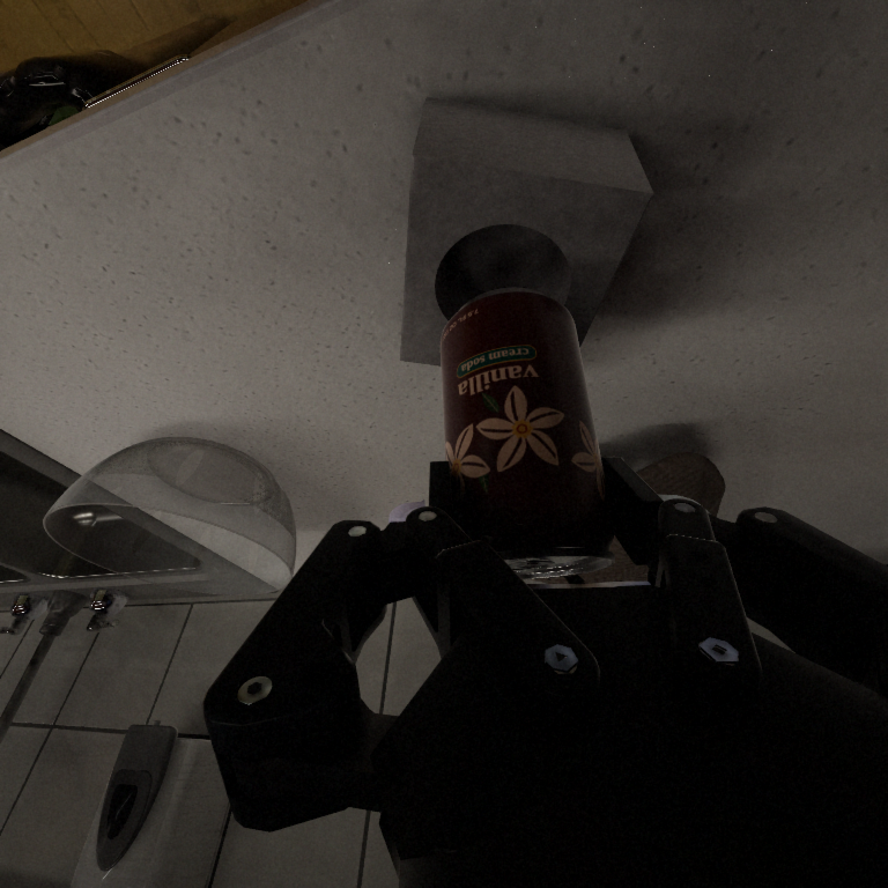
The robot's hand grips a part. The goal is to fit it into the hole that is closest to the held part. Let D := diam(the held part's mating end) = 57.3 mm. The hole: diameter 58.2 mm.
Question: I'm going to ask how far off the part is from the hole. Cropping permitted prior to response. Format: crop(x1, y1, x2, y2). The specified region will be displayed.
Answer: crop(210, 90, 740, 620)
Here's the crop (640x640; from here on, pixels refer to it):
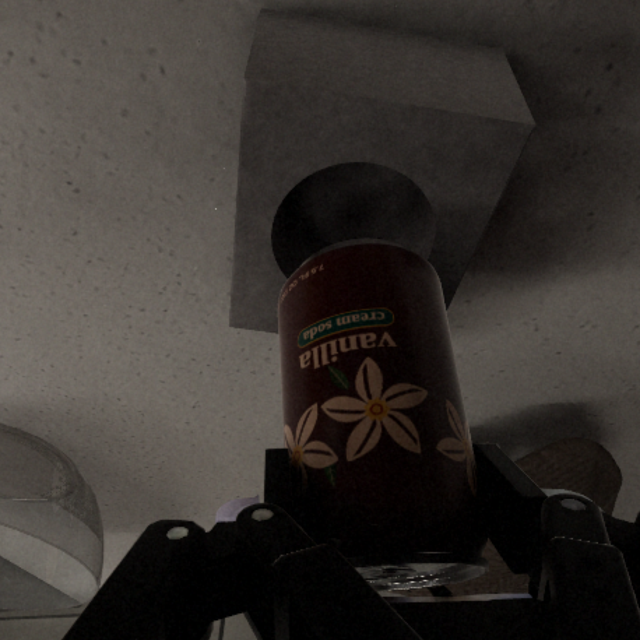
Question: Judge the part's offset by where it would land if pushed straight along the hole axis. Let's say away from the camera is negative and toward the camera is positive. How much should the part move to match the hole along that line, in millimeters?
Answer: +9.5 mm
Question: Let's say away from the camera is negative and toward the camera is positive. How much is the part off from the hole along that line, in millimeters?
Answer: -9.5 mm
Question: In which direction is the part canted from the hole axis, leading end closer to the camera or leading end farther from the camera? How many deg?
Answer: 13° closer
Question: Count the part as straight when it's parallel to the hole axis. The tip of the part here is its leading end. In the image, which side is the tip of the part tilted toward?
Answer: Left
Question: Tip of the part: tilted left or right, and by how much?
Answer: Left by 4°
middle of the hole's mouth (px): (351,241)
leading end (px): (355,282)
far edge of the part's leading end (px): (355,320)
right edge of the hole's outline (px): (434,235)
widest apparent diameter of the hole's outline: 165 px
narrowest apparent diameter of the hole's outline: 140 px
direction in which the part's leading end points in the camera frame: [-0.04, -0.91, 0.40]
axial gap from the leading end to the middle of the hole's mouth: 1.13 cm
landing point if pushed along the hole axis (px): (355,263)
